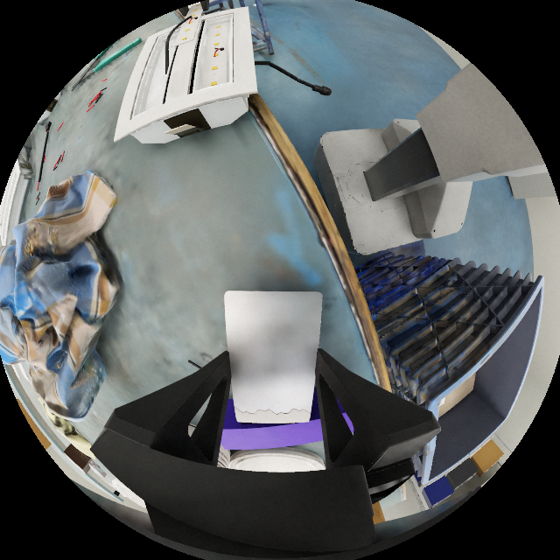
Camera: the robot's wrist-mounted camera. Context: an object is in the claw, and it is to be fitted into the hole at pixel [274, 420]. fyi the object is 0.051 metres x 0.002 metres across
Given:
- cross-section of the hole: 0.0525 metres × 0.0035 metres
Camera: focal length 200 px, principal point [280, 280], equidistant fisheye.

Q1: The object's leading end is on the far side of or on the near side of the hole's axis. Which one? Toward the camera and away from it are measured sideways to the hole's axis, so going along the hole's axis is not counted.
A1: near side

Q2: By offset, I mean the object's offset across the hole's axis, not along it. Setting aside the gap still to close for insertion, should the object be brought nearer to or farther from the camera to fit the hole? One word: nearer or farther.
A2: farther

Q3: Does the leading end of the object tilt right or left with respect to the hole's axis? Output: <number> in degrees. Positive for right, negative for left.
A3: -13

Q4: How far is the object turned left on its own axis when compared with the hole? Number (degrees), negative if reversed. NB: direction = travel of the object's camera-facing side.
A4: -1

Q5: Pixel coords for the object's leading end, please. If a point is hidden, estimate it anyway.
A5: [273, 422]

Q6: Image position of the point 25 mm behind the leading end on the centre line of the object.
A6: [272, 397]

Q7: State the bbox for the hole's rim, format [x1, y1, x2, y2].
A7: [241, 413, 310, 424]

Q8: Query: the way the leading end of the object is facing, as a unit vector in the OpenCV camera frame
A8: [-0.02, 0.99, 0.13]

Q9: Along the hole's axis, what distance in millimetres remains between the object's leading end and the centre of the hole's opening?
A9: 7 mm

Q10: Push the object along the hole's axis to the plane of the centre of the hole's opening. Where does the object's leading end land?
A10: [275, 428]
